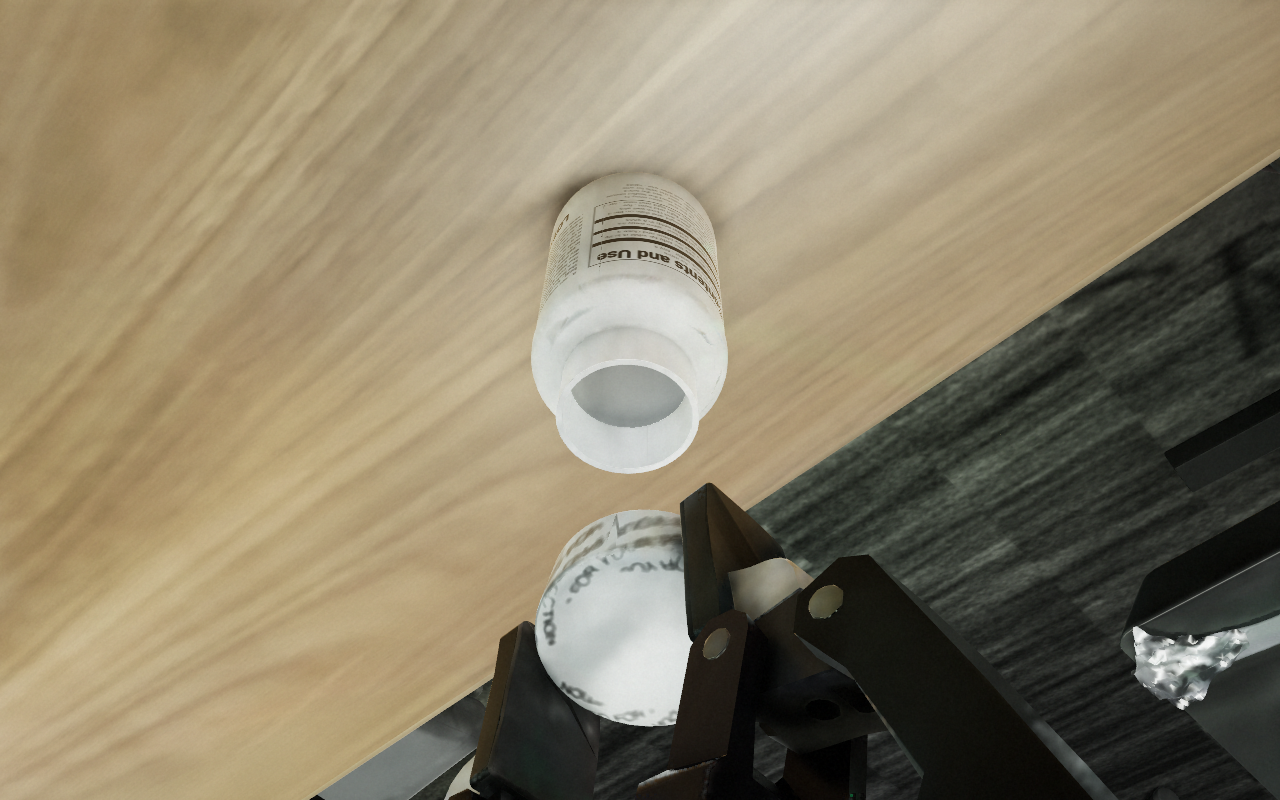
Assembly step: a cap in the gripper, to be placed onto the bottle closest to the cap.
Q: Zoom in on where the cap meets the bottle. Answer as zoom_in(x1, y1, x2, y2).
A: zoom_in(420, 240, 880, 700)
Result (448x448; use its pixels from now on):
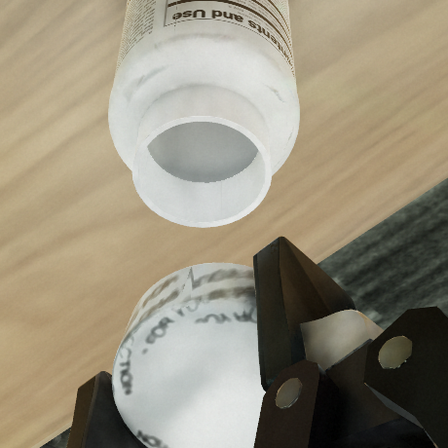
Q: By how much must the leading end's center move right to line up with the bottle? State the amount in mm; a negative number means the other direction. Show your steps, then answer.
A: Leading end at (225, 342), bottle at (202, 174)
Gap along the axis ≈ 36.0 mm
Pushed straight on, it lands at (225, 226)
Its miss has a component of 24.0 px right
Scale that way ≈ 4.4 px/mm
Offset = 24.0 / 4.4 = 5.5 mm
Final answer: -5.5
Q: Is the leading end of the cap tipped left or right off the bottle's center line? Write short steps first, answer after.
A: Leading end at (225, 342)
10 mm back along its center line: (220, 372)
If it were straight, that would be at (225, 381)
The difference has a component of 5.4 px left
At about 5.2 px/mm, that's 5.4 / 5.2 = 1.0 mm
Its rear end leans asin(1.0 / 10) = 6° that way, so its leading end points right
Final answer: right
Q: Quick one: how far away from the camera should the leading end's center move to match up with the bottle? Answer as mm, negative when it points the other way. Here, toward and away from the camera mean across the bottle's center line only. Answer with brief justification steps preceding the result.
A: Leading end at (225, 342), bottle at (202, 174)
Gap along the axis ≈ 36.0 mm
Pushed straight on, it lands at (225, 226)
Its miss has a component of 51.9 px farther from the camera
Scale that way ≈ 3.44 px/mm
Offset = 51.9 / 3.44 = 15.1 mm
Final answer: -15.1
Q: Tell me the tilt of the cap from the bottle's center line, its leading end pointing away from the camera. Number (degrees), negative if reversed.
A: 12
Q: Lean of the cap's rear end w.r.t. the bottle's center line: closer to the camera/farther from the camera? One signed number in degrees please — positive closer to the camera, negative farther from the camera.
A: 12
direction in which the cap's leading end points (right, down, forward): [0.11, -0.40, 0.91]
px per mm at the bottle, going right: 4.5
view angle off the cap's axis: 35°
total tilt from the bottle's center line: 13°
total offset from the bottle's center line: 16.0 mm
